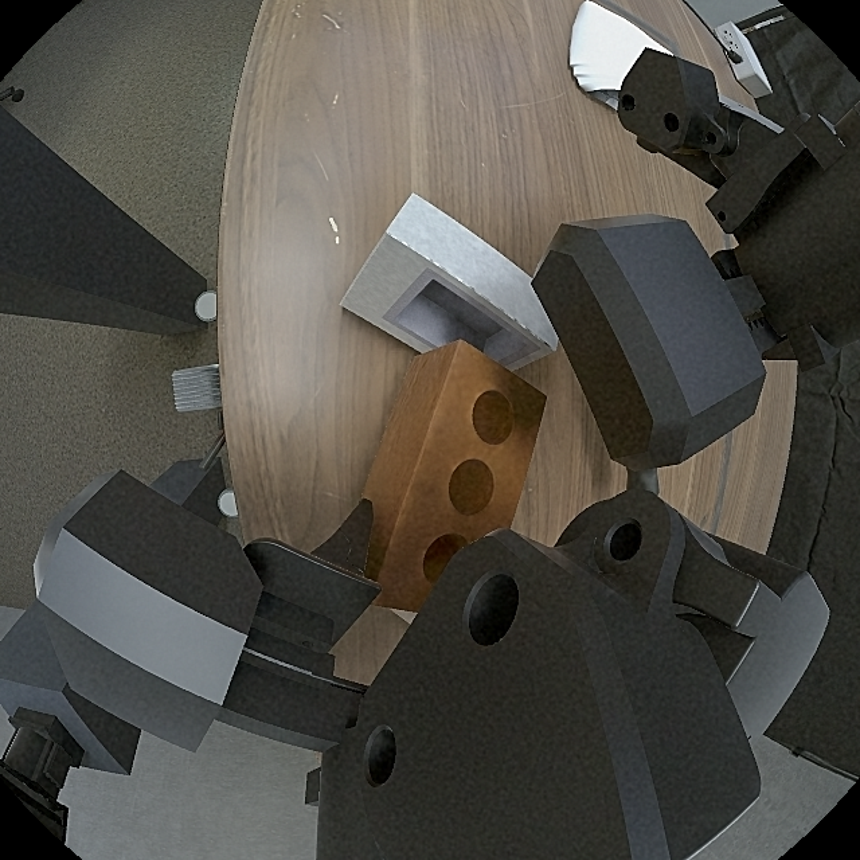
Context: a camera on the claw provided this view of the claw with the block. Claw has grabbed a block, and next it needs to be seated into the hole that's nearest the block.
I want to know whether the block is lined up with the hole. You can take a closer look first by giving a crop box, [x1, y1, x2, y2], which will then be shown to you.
[240, 250, 730, 740]
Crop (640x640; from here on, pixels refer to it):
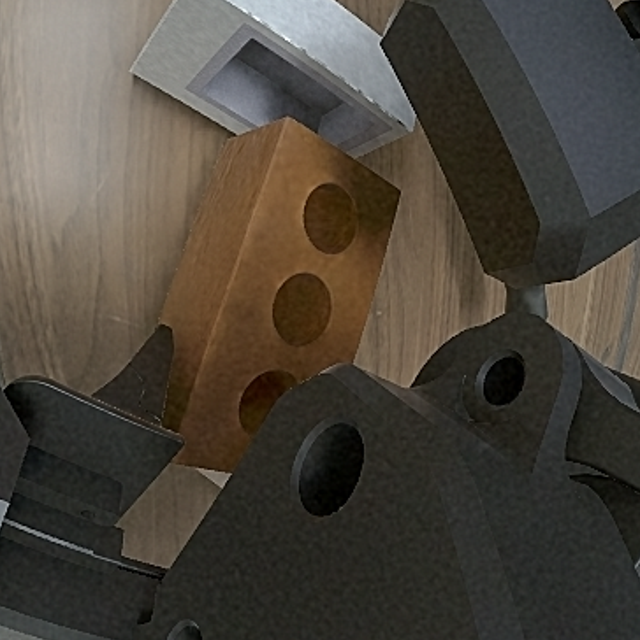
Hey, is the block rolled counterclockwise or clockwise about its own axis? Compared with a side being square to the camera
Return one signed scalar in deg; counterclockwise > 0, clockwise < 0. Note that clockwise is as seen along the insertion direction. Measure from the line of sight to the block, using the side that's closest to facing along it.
-33
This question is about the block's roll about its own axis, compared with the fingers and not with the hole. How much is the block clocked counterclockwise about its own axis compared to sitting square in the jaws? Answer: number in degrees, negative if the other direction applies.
-10
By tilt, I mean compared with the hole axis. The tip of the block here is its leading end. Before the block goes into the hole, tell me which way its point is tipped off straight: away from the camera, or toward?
Toward
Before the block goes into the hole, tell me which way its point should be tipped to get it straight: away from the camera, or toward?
Away
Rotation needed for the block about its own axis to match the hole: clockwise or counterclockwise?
counterclockwise
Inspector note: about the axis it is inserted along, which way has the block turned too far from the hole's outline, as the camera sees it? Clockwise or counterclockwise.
clockwise
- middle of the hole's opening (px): (284, 105)
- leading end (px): (312, 163)
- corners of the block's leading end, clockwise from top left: (224, 139), (287, 114), (402, 190), (330, 199)
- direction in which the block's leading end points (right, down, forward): [0.32, -0.92, 0.21]
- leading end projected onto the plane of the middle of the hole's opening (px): (326, 119)
